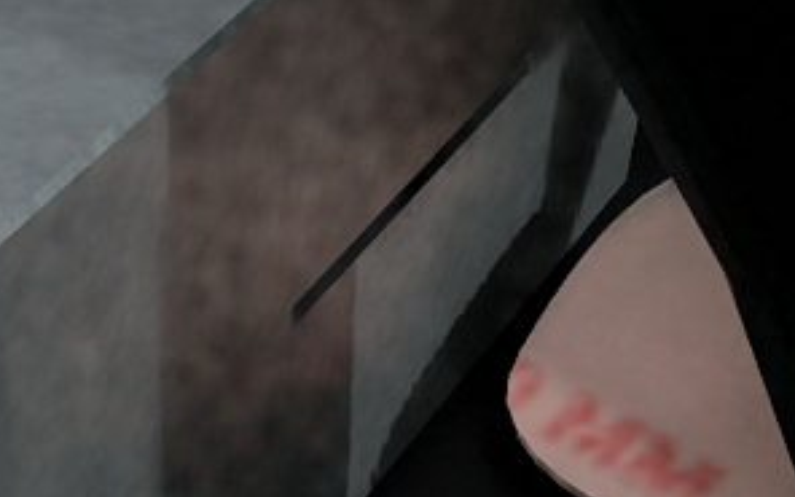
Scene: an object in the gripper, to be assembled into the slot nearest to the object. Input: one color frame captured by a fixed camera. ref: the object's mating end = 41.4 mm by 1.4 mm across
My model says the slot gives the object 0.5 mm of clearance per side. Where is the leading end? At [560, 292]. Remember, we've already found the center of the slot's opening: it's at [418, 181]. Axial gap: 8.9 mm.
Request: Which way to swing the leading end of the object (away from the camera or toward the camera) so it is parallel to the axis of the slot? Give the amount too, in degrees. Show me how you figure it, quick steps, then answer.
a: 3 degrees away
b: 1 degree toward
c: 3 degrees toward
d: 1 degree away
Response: Leading end at [560, 292]
10 mm back along its center line: [661, 328]
If it were straight, that would be at [662, 330]
The difference has a component of 1.5 px toward the camera
At about 2.36 px/mm, that's 1.5 / 2.36 = 0.6 mm
Its rear end leans asin(0.6 / 10) = 3° that way, so its leading end points away from the camera
Answer: c
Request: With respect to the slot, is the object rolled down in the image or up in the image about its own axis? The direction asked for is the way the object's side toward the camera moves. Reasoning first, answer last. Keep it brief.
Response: Across its leading end, its midline runs from [493, 390] to [624, 198]
Matched to the slot, that would run from [493, 367] to [622, 222]
So it's rolled about 14° down in the image
Answer: Down
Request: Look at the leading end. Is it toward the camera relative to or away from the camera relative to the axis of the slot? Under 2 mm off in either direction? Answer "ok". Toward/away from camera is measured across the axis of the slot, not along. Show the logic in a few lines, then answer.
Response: Leading end at [560, 292], slot at [418, 181]
Gap along the axis ≈ 8.9 mm
Pushed straight in, it lands at [473, 259]
Its miss has a component of 79.1 px away from the camera
Scale that way ≈ 3.5 px/mm
Offset = 79.1 / 3.5 = 22.6 mm
Answer: Away
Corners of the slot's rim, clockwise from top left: [531, 50], [528, 73], [290, 330], [291, 307]
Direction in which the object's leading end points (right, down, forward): [-0.77, -0.36, 0.53]
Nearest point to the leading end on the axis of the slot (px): [515, 216]
